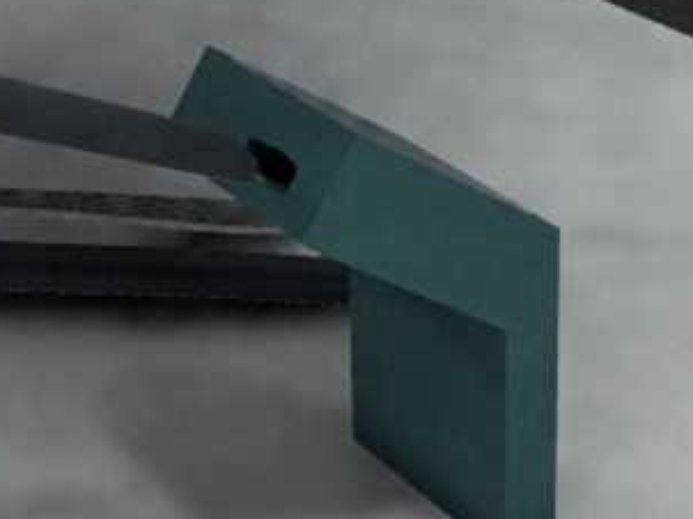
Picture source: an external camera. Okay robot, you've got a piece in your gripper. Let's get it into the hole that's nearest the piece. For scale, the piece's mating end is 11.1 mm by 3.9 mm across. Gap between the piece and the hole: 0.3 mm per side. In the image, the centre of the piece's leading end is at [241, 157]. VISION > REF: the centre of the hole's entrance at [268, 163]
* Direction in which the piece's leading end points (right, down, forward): [0.82, 0.21, 0.54]
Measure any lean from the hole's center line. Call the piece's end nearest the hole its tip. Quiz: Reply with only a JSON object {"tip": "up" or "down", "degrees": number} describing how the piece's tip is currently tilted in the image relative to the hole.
{"tip": "up", "degrees": 9}
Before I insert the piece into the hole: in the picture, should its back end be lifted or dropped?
Lifted
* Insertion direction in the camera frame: [0.76, 0.35, 0.55]
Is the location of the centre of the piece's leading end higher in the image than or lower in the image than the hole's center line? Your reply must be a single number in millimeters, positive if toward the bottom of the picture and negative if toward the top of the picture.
0.6
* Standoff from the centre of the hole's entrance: 5.4 mm
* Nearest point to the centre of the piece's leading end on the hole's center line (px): [235, 149]
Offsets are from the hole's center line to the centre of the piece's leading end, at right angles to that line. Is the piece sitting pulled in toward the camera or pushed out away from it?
Pulled in toward the camera, 1.8 mm.
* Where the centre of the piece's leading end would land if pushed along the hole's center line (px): [274, 171]
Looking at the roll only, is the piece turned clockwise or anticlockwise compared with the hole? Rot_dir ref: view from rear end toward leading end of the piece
Clockwise
